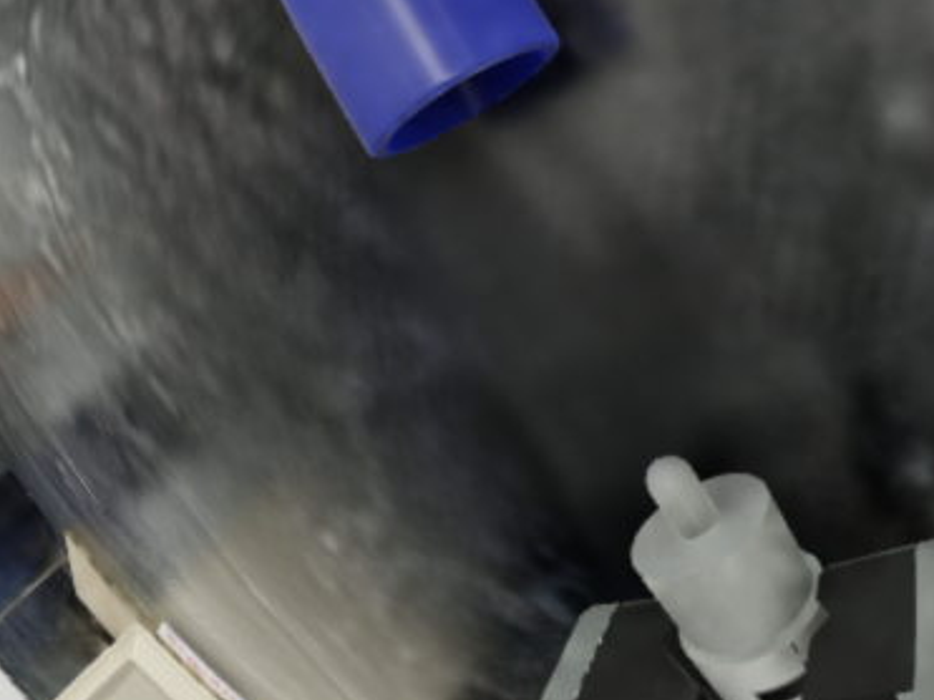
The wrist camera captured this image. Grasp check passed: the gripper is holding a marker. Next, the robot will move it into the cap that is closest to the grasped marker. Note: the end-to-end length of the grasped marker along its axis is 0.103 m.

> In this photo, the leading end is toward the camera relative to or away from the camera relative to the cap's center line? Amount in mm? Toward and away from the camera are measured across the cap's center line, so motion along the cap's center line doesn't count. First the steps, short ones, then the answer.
Leading end at [658, 460], cap at [466, 101]
Gap along the axis ≈ 33.6 mm
Pushed straight in, it lands at [439, 105]
Its miss has a component of 10.6 px toward the camera
Scale that way ≈ 2.42 px/mm
Offset = 10.6 / 2.42 = 4.4 mm
Final answer: 4.4 mm toward
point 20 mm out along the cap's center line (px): [590, 304]
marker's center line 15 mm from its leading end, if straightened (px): [733, 578]
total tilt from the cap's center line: 1°
